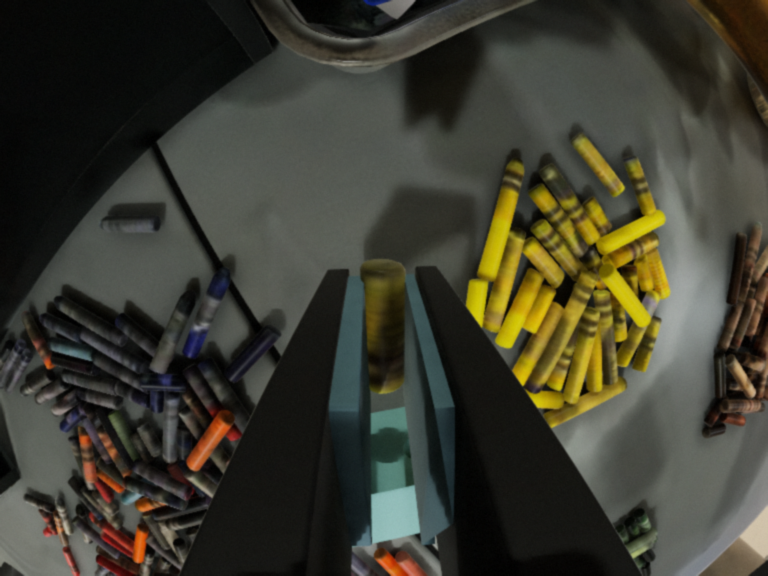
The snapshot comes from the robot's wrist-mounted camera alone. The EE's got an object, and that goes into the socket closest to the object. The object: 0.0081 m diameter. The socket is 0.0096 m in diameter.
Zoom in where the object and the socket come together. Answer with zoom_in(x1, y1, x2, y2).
zoom_in(270, 236, 610, 576)
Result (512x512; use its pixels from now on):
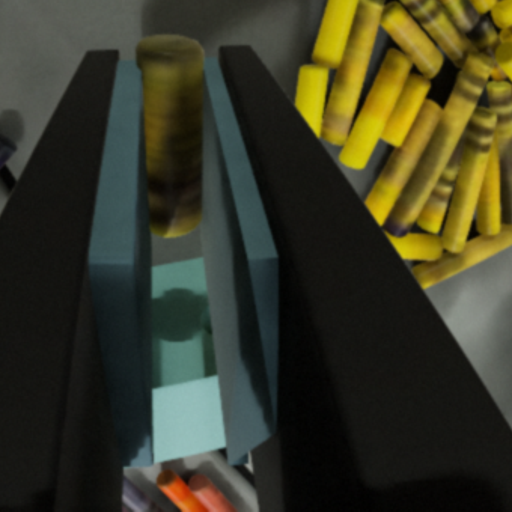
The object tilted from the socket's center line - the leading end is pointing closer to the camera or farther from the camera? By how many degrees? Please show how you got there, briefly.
Leading end at (173, 226)
20 mm back along its center line: (171, 97)
If it were straight, that would be at (166, 98)
The difference has a component of 1.3 px farther from the camera
At about 3.51 px/mm, that's 1.3 / 3.51 = 0.4 mm
Its tail end leans asin(0.4 / 20) = 1° that way, so its leading end points closer to the camera
So: closer, 1 degree
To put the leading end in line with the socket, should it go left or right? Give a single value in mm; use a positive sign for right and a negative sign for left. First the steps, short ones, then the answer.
Leading end at (173, 226), socket at (226, 318)
Gap along the axis ≈ 29.2 mm
Pushed straight in, it lands at (181, 353)
Its miss has a component of 45.8 px left
Scale that way ≈ 5.61 px/mm
Offset = 45.8 / 5.61 = 8.2 mm
So: 8.2
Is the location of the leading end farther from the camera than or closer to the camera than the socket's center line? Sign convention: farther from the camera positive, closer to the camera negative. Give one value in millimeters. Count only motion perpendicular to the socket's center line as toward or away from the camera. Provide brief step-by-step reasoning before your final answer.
Leading end at (173, 226), socket at (226, 318)
Gap along the axis ≈ 29.2 mm
Pushed straight in, it lands at (181, 353)
Its miss has a component of 33.3 px closer to the camera
Scale that way ≈ 4.16 px/mm
Offset = 33.3 / 4.16 = 8.0 mm
So: -8.0
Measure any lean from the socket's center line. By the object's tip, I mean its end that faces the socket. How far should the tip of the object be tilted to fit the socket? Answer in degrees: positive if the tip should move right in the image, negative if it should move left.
+2°
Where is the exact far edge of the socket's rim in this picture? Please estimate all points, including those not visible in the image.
(225, 300)
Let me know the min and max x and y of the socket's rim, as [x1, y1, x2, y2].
[200, 300, 252, 338]
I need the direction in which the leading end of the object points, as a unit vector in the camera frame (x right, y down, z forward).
[0.01, 0.92, 0.38]
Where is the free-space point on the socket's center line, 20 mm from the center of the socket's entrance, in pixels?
(228, 237)
